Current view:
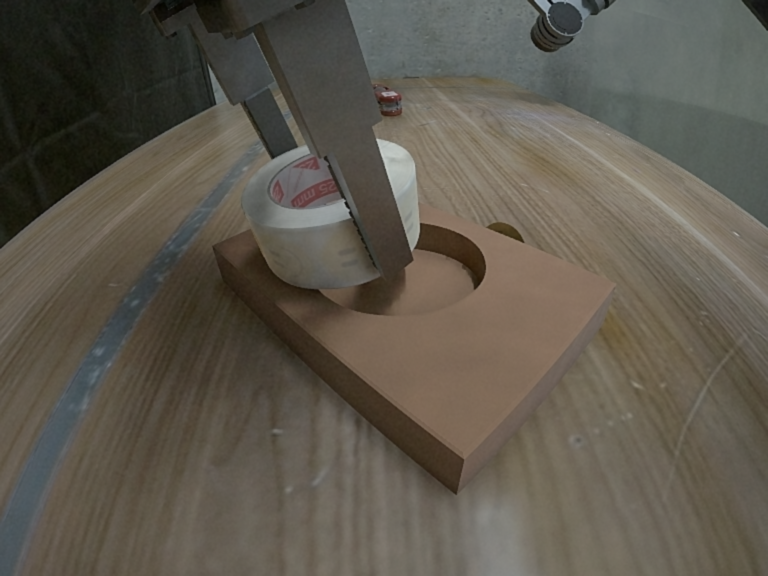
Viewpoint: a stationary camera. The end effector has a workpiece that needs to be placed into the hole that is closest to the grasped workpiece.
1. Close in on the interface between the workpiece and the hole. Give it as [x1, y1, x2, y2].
[160, 110, 580, 530]
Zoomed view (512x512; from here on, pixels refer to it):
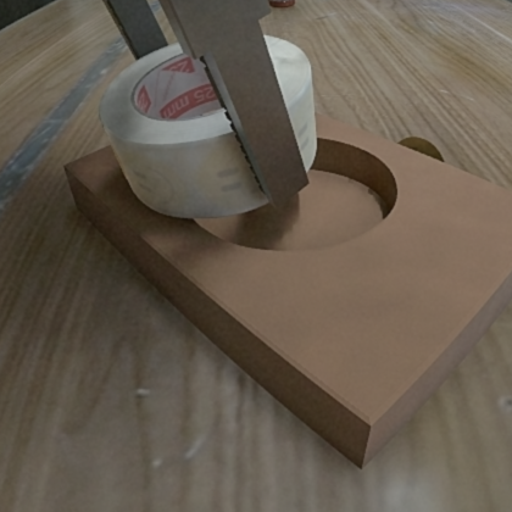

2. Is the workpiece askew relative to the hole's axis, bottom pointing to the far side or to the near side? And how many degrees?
11 degrees to the far side

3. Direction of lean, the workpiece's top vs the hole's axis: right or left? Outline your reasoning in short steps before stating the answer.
Bottom at [220, 151]
30 mm back along its center line: [200, 77]
If it were straight, that would be at [210, 69]
The difference has a component of 9.3 px left
At about 3.18 px/mm, that's 9.3 / 3.18 = 2.9 mm
Its top leans asin(2.9 / 30) = 6° that way, so its bottom points right
=> Left

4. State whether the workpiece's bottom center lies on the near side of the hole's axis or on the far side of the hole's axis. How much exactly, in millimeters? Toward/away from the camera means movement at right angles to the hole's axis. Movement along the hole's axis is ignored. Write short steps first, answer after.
Bottom at [220, 151], hole at [290, 183]
Gap along the axis ≈ 7.8 mm
Pushed straight in, it lands at [222, 170]
Its miss has a component of 18.0 px to the far side
Scale that way ≈ 1.49 px/mm
Offset = 18.0 / 1.49 = 12.1 mm
=> 12.1 mm to the far side

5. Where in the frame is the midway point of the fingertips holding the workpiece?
[222, 135]

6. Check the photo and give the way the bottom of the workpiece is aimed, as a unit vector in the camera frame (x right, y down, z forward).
[0.13, 0.68, 0.72]

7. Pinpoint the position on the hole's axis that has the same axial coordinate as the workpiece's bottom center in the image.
[289, 162]
